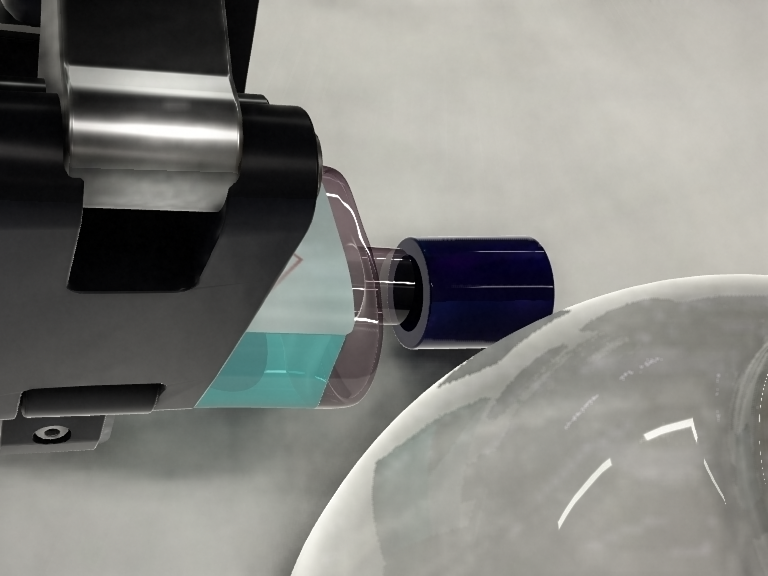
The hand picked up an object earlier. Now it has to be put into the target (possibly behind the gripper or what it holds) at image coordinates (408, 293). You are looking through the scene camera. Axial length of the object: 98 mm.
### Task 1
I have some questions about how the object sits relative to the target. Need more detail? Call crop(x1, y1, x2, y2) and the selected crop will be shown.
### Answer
crop(230, 160, 490, 420)
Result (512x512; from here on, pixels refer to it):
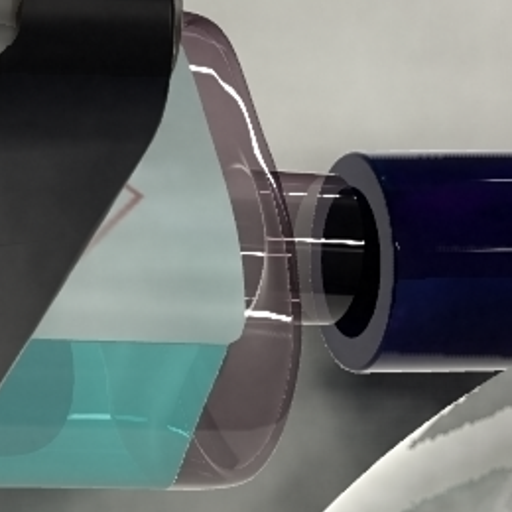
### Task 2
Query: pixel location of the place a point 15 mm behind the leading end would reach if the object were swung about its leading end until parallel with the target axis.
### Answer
(184, 251)
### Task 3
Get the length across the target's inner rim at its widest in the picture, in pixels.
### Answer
152
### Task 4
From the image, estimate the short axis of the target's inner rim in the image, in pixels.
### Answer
62
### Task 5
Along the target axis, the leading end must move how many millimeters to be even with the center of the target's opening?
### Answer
3 mm
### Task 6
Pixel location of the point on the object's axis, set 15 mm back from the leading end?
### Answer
(188, 243)
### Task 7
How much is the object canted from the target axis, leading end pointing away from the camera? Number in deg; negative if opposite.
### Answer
4
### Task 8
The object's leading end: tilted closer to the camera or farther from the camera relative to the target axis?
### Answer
farther
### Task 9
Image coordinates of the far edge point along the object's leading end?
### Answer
(292, 249)
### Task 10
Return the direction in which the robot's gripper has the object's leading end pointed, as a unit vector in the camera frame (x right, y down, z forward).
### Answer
[0.89, 0.04, 0.46]
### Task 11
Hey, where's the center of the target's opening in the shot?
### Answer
(351, 262)
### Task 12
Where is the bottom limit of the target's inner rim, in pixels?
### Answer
(352, 338)
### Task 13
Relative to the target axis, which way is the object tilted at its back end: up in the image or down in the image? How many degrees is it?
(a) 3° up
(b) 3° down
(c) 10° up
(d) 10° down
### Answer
a
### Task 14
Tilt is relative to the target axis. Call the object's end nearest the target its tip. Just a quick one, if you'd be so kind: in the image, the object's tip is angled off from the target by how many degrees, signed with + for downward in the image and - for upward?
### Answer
+3°
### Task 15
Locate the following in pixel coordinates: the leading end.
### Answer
(326, 249)
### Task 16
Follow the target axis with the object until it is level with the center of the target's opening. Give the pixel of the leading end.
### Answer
(356, 248)
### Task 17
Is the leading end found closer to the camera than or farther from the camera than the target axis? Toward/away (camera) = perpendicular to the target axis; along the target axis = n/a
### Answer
closer
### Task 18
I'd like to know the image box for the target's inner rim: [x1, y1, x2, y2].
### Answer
[321, 186, 383, 338]
